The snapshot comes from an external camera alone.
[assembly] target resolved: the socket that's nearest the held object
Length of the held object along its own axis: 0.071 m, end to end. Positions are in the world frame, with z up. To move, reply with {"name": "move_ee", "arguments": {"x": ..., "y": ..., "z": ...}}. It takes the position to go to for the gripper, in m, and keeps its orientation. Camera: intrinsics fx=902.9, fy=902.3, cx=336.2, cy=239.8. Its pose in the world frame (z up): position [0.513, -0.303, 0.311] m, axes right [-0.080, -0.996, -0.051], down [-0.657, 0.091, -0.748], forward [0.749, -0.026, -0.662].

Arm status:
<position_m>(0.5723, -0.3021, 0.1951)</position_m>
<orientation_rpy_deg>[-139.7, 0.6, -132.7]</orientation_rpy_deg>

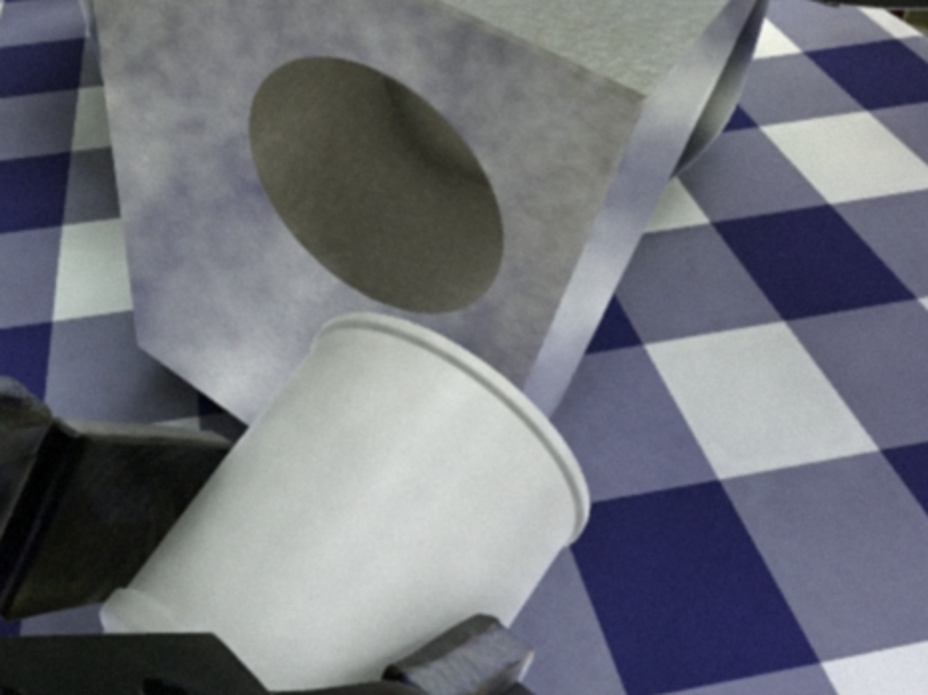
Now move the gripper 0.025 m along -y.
{"name": "move_ee", "arguments": {"x": 0.5723, "y": -0.3271, "z": 0.1951}}

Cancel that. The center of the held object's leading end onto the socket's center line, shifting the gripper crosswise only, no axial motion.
{"name": "move_ee", "arguments": {"x": 0.5898, "y": -0.2819, "z": 0.2143}}
